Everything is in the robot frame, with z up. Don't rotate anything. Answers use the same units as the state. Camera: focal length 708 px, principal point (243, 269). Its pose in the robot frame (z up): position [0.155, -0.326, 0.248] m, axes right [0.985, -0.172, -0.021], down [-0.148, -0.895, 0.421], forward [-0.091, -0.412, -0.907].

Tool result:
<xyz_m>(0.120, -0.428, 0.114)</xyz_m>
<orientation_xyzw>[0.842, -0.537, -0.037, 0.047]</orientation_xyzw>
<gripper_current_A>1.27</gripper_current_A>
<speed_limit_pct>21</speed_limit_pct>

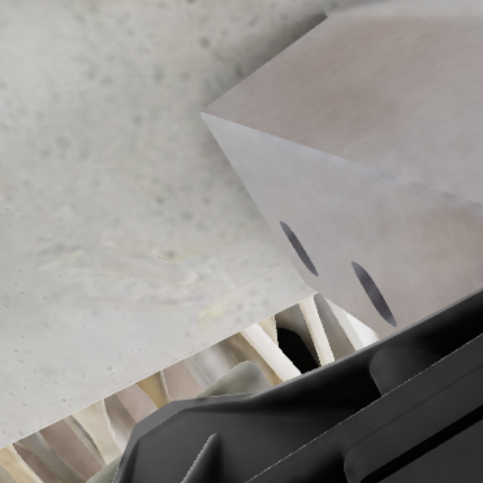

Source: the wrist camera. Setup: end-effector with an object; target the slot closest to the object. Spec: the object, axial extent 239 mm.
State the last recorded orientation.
[0.842, -0.537, -0.037, 0.047]
